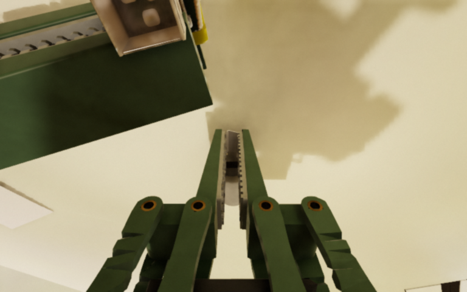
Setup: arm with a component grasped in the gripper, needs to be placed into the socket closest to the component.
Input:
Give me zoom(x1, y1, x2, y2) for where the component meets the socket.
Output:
zoom(190, 110, 290, 210)
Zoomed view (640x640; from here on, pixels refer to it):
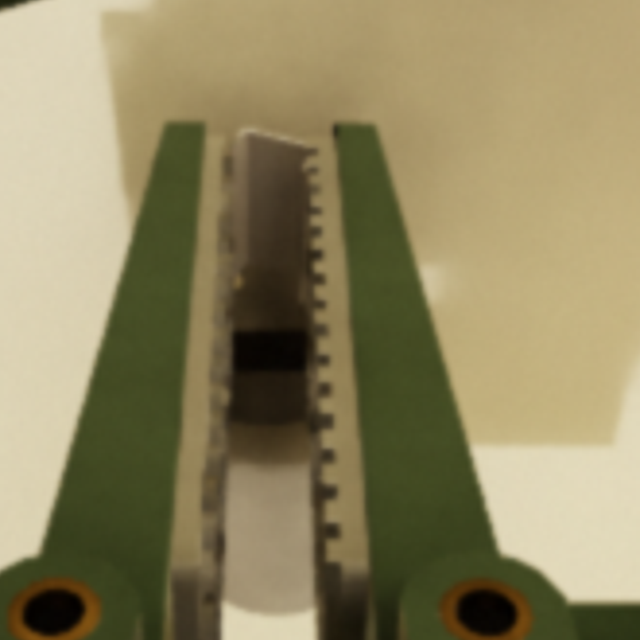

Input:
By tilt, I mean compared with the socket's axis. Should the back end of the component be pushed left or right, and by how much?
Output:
Left, 2.1°

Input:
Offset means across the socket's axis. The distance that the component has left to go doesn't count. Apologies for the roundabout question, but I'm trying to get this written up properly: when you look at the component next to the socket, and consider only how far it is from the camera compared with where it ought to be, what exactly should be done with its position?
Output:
Move it closer to the camera

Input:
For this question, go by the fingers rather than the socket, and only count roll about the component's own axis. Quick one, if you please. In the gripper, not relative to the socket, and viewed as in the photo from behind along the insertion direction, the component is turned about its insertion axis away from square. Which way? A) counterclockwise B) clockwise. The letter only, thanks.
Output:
B

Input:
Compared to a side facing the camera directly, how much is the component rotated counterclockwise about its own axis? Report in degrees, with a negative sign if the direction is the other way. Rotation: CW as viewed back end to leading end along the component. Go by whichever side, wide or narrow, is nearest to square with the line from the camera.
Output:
-22.9

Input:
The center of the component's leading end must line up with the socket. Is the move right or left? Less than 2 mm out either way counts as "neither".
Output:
neither

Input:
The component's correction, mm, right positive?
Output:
-0.7 mm

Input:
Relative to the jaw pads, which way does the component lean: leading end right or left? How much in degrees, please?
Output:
0.0°

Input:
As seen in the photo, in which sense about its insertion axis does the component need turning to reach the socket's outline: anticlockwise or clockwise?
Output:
anticlockwise

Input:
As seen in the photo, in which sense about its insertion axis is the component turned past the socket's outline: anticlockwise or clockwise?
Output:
clockwise

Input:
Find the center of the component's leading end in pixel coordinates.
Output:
[272, 281]

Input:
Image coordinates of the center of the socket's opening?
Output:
[270, 350]

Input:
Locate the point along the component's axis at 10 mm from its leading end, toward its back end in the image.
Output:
[273, 215]

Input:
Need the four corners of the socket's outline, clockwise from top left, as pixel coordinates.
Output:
[221, 330], [319, 328], [320, 371], [219, 372]

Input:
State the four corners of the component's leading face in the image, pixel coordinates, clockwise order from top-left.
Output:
[245, 259], [316, 279], [301, 303], [229, 282]

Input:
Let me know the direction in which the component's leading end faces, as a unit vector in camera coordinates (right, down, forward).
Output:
[-0.01, 0.77, 0.63]

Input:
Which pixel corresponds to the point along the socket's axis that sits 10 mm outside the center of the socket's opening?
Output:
[267, 287]

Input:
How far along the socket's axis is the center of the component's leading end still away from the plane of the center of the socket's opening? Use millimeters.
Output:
3.3 mm

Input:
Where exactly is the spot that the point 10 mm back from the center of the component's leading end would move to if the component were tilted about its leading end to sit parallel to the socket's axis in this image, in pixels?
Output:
[270, 216]

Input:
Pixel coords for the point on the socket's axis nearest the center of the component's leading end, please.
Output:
[269, 330]

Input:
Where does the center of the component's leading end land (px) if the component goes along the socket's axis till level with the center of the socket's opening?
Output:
[273, 301]
